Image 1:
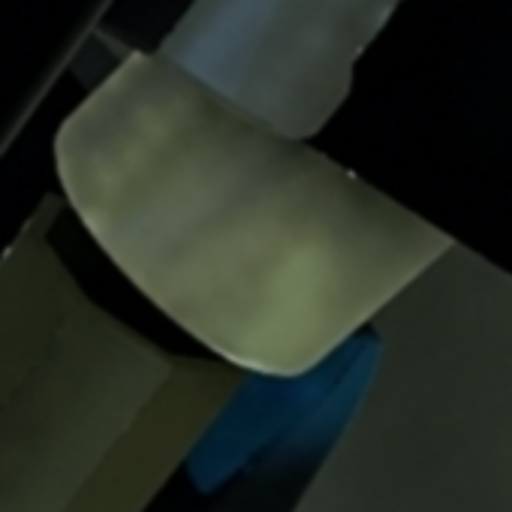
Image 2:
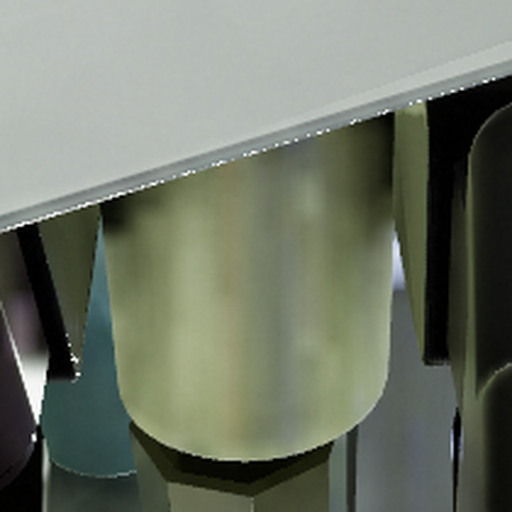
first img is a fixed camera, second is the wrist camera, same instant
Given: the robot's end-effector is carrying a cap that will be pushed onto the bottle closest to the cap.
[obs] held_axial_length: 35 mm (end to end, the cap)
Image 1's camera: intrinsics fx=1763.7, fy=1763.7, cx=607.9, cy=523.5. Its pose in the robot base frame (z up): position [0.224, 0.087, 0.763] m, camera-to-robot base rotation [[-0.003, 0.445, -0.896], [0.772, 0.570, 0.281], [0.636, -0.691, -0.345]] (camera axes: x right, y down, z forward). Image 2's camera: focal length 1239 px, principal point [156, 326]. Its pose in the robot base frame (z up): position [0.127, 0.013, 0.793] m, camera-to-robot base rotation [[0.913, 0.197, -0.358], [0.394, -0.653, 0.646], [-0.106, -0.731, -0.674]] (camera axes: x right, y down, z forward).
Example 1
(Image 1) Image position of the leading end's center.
[181, 256]
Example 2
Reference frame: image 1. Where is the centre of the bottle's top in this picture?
[147, 284]
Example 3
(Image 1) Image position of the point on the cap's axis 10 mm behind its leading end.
[272, 167]
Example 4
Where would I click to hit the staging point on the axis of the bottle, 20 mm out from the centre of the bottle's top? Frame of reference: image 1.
[296, 82]
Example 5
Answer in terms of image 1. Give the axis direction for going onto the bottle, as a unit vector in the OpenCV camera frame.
[-0.64, 0.69, 0.34]
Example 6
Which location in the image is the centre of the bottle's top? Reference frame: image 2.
[237, 413]
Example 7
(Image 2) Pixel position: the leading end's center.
[252, 380]
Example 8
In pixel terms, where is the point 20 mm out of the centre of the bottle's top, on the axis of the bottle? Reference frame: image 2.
[222, 250]
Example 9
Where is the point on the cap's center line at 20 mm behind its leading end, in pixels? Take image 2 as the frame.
[241, 189]
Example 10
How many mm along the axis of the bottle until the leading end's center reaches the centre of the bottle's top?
4 mm
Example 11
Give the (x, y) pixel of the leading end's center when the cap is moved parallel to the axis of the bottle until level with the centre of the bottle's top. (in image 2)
[255, 410]
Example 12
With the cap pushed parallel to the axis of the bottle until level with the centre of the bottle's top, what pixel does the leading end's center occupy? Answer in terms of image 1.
[151, 297]
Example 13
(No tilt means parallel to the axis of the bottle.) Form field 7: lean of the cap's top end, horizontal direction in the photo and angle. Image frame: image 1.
Right, 8°
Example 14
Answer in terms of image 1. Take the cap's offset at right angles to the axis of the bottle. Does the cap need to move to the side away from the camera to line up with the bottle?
Yes
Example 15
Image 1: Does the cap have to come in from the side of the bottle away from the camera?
No
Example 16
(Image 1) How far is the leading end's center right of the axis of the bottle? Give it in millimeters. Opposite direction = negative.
1
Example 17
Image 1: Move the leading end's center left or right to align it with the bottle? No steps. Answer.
left
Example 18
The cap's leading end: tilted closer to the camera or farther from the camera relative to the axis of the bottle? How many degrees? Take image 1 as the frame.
closer, 3°
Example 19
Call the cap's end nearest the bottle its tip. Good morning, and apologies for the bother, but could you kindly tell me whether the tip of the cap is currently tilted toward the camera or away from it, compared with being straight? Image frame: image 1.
Toward
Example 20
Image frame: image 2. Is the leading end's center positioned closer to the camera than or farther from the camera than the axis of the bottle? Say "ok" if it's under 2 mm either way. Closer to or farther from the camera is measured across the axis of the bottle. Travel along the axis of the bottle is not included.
ok
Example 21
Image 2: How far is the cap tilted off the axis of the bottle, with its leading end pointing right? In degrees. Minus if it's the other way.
-1
